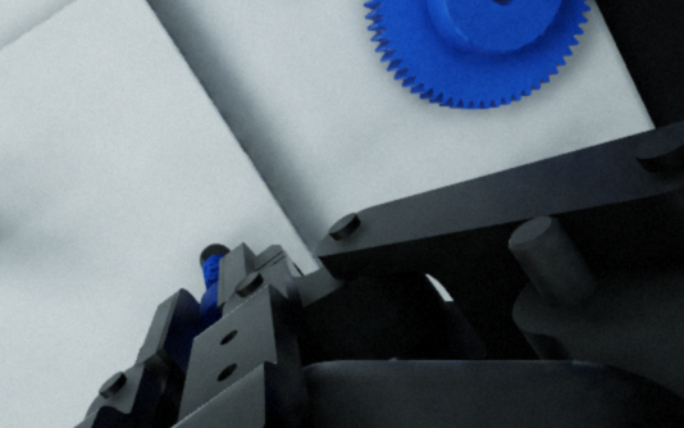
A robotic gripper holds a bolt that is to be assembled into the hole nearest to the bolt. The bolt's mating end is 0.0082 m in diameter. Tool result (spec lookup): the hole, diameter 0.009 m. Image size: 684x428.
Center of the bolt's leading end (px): [217, 267]
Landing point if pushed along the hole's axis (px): [216, 261]
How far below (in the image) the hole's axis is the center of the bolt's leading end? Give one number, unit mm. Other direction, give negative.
0.4
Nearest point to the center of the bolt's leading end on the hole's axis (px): [218, 265]
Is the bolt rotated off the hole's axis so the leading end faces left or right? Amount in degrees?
Unclear from this view: probably between 30.0 deg left and 5.0 deg right. A closer look or another angle would help.
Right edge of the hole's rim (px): [233, 259]
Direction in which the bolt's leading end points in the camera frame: [-0.17, -0.37, 0.91]
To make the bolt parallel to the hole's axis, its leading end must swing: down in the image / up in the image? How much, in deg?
Unclear from this view: somewhere between 17.0 deg up and 19.0 deg down. A closer look or another angle would help.
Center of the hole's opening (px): [216, 260]
